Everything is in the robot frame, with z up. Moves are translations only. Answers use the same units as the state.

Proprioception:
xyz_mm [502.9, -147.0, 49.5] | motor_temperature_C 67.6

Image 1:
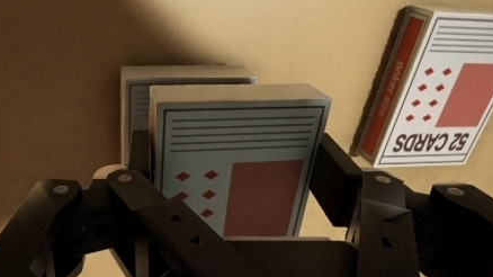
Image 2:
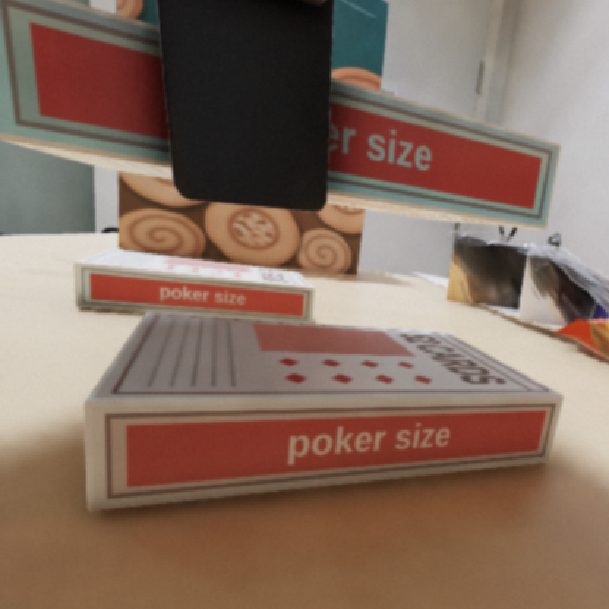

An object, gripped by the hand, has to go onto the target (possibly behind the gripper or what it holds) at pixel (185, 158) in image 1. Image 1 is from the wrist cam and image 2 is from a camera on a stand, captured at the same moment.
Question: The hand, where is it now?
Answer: [502.9, -147.0, 49.5]
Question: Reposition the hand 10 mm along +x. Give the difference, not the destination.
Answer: [10.0, 0.0, 0.0]
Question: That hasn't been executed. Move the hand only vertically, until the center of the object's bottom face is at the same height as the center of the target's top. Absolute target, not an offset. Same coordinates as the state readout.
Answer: [502.9, -147.0, 14.2]
